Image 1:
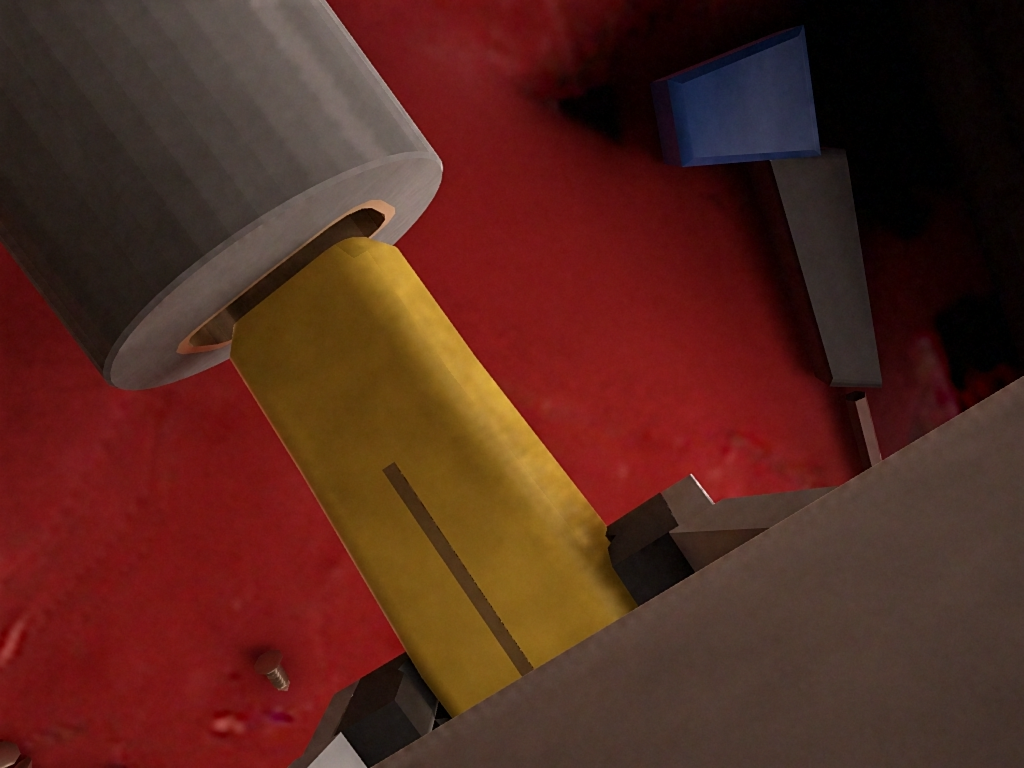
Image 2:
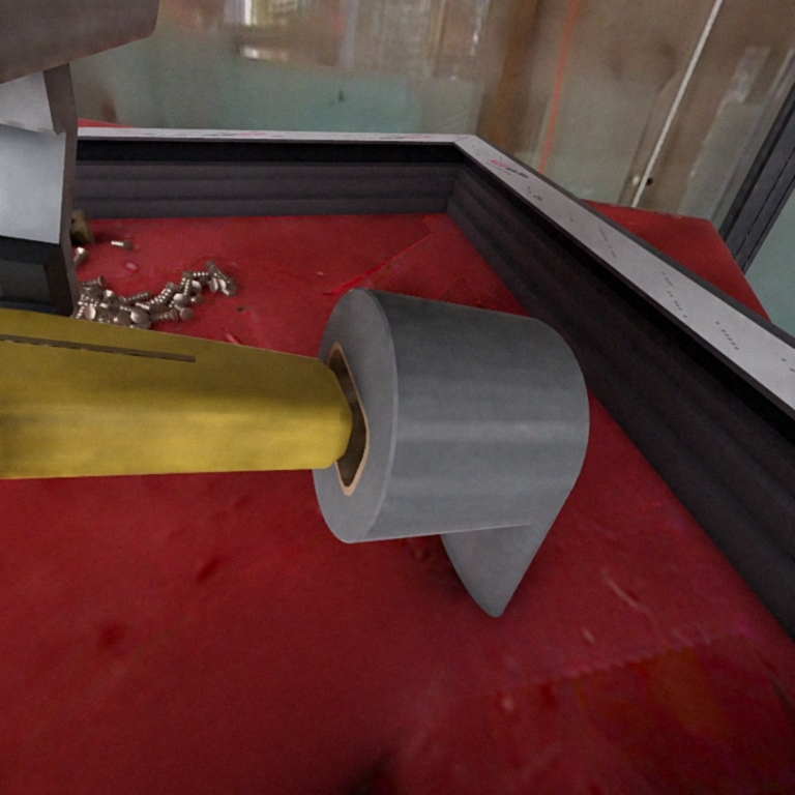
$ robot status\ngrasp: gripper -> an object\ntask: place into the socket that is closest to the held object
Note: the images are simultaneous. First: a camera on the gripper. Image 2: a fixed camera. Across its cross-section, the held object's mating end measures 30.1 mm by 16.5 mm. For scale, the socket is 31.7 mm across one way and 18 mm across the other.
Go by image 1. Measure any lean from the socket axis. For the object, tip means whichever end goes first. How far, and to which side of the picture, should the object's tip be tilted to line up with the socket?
2.5° to the left
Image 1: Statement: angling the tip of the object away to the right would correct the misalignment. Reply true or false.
false
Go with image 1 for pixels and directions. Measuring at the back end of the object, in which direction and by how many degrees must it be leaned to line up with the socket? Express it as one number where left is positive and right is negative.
-2.5°
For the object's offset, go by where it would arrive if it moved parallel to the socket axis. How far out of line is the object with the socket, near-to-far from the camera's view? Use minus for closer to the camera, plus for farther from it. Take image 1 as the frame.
-2.3 mm
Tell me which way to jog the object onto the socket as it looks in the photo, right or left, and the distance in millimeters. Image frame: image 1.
Left, 0.9 millimeters
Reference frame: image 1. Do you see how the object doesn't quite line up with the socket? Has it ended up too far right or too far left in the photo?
It's ended up too far right.
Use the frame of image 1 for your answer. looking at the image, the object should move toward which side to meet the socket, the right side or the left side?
the left side
